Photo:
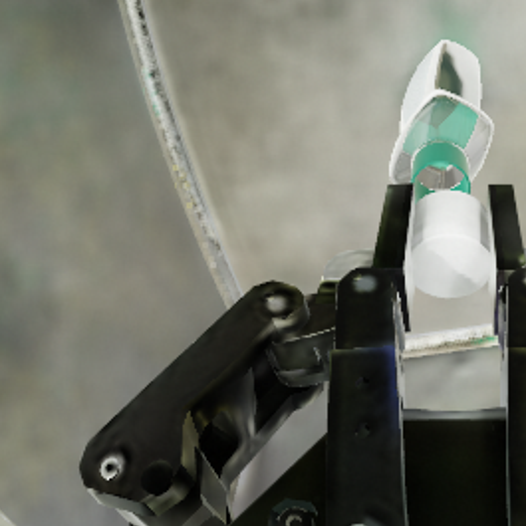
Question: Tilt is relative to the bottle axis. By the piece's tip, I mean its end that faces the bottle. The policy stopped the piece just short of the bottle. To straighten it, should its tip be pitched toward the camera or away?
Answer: Its tip should be pitched away from the camera.
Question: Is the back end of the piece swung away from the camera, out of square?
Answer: Yes
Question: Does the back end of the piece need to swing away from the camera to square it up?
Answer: No
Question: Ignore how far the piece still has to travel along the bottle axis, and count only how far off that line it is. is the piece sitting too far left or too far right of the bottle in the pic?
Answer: too far right
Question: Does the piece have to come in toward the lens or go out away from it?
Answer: out
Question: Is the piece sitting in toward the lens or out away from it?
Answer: in
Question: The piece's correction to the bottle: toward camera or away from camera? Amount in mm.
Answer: Away from camera, 4.8 mm.
